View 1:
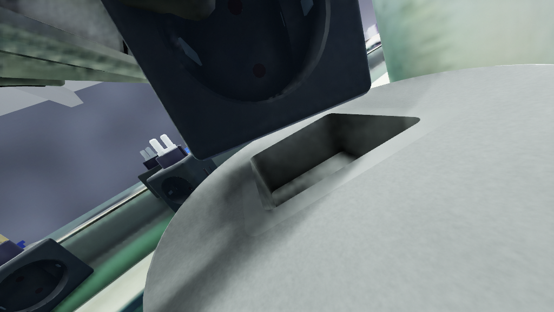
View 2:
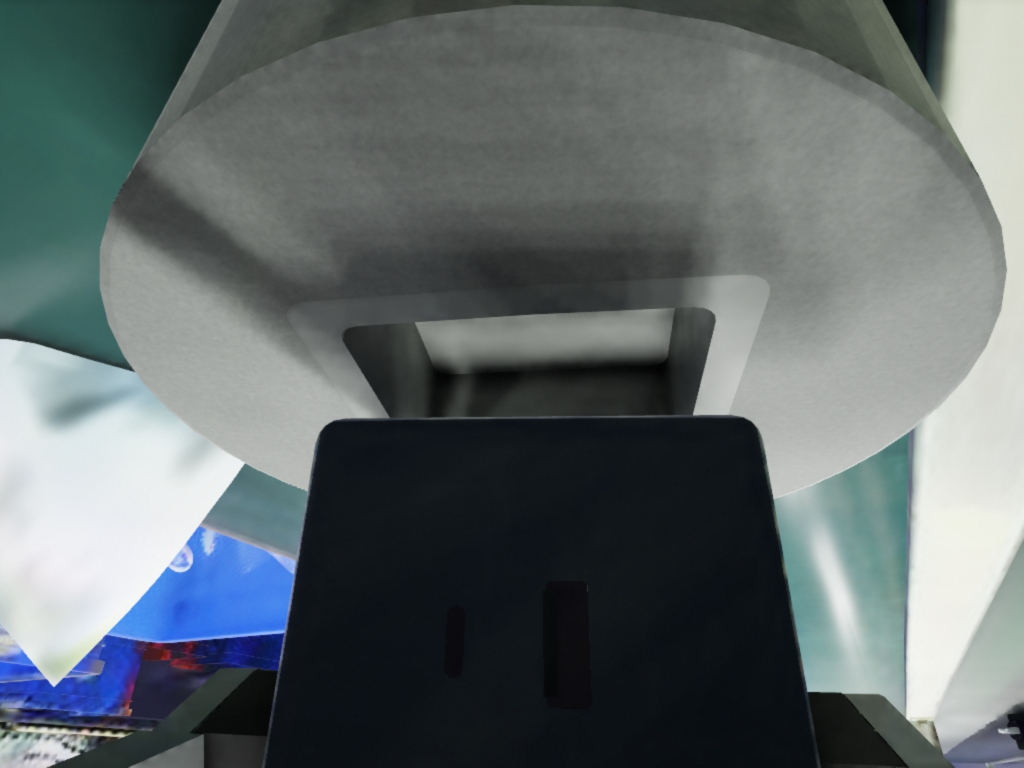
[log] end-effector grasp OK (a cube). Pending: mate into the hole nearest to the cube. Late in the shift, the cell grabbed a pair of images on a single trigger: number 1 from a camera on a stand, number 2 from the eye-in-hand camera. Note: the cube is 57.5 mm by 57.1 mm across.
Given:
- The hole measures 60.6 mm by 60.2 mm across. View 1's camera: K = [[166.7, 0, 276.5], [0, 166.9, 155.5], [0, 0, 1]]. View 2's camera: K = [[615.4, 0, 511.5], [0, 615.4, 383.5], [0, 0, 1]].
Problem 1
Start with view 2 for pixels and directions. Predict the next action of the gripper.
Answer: Swing the cube's back end 5.8° toward the camera, pivoting on its leading end. Twist it 4.2° counterclockwise, as seen from its back end. Shift the cube 0.0096 m away from the camera. Then push it straight in.
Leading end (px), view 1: (274, 121)
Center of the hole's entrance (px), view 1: (309, 144)
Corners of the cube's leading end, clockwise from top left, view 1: (225, 134), (309, 99), (372, 95), (201, 166)
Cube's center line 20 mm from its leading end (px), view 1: (257, 75)
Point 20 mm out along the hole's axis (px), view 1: (291, 105)
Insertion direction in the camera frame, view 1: [0.44, 0.83, 0.34]
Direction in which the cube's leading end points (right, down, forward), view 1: [0.35, 0.87, 0.33]
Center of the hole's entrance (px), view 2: (537, 411)
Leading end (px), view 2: (538, 473)
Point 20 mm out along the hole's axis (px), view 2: (536, 508)
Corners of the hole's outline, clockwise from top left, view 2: (333, 326), (720, 304), (679, 470), (425, 476)
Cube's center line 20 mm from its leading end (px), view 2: (538, 598)
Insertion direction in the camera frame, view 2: [0.03, -0.85, 0.53]
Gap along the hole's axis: 0.0174 m
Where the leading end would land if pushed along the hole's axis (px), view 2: (539, 385)
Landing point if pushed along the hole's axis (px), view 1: (291, 153)
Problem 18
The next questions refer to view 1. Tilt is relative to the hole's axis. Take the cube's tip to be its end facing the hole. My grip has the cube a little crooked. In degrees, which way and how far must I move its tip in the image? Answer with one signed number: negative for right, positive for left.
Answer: -5.6°
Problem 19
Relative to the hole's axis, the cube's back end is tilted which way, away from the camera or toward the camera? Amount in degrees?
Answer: Away, 1.5°
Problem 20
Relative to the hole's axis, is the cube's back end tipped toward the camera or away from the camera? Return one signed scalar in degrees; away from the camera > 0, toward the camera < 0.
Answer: +1.5
